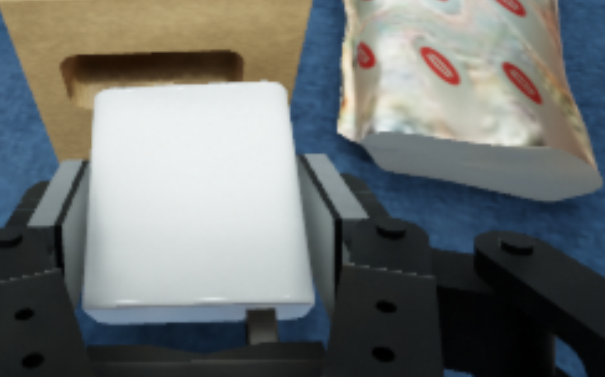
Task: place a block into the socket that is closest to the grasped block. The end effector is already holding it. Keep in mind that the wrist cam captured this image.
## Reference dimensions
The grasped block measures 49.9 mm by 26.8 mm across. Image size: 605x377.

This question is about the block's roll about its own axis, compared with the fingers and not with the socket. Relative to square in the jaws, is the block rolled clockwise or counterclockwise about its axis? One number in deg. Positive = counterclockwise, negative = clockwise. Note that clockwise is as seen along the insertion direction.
+2
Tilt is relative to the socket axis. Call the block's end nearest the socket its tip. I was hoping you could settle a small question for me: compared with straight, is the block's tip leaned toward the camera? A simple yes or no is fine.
Yes
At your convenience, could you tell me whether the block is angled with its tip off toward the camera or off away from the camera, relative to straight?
Toward
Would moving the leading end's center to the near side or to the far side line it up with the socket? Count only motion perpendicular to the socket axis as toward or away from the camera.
Far side
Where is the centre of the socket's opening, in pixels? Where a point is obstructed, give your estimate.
(153, 81)
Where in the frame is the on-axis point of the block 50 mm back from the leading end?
(198, 311)
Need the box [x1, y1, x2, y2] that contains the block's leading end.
[90, 78, 288, 128]
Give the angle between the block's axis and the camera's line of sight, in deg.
65°
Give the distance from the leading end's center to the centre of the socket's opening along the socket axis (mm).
9.3 mm
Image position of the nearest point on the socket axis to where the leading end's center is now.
(153, 109)
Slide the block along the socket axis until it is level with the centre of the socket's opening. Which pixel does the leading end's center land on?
(189, 76)
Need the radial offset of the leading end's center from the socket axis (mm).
10.4 mm
